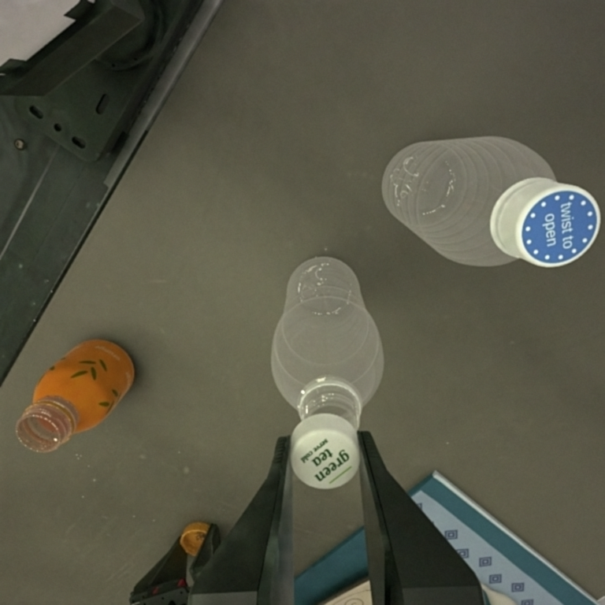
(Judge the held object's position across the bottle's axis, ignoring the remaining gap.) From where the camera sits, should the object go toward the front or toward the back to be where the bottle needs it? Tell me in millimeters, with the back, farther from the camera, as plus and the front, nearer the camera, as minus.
-5 mm
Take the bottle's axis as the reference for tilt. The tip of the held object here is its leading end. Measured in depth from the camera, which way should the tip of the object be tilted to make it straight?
Toward the camera
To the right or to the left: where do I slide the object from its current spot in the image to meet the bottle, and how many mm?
To the right, 3 mm
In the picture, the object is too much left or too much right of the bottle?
Too much left
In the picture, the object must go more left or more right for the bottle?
More right
